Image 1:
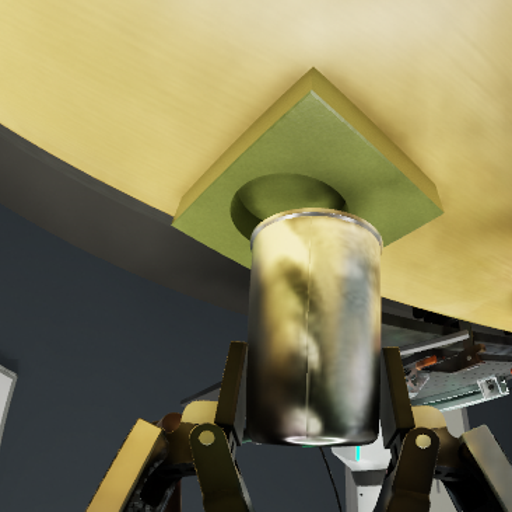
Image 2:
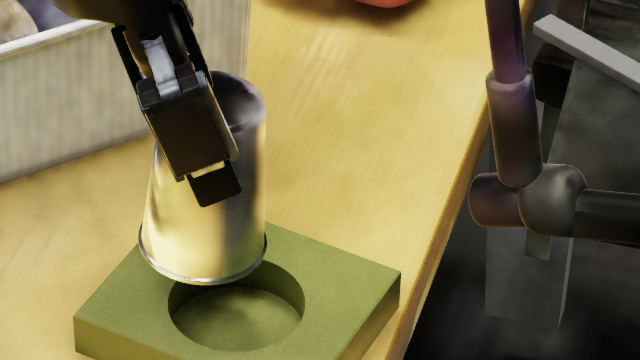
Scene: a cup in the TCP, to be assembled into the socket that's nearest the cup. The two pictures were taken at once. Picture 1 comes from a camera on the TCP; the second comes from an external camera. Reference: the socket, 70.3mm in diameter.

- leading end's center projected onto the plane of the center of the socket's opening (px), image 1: (317, 203)
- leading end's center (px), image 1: (316, 249)
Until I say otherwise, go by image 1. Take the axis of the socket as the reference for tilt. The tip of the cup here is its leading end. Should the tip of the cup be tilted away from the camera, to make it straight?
Yes
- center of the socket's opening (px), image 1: (289, 218)
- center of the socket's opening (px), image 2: (236, 302)
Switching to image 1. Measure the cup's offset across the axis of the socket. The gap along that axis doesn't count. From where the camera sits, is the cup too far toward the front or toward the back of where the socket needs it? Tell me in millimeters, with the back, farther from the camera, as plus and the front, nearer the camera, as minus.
-14.4 mm
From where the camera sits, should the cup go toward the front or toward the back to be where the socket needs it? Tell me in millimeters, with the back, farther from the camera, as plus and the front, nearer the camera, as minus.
+14.4 mm
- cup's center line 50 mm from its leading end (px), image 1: (314, 348)
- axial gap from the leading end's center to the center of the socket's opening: 31.3 mm
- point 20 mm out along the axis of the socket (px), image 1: (286, 246)
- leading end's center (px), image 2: (202, 241)
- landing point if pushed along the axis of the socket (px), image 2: (203, 286)
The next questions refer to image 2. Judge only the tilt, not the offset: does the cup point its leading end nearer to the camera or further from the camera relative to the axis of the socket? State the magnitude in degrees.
nearer, 1°
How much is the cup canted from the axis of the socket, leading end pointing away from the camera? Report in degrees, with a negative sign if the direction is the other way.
-1
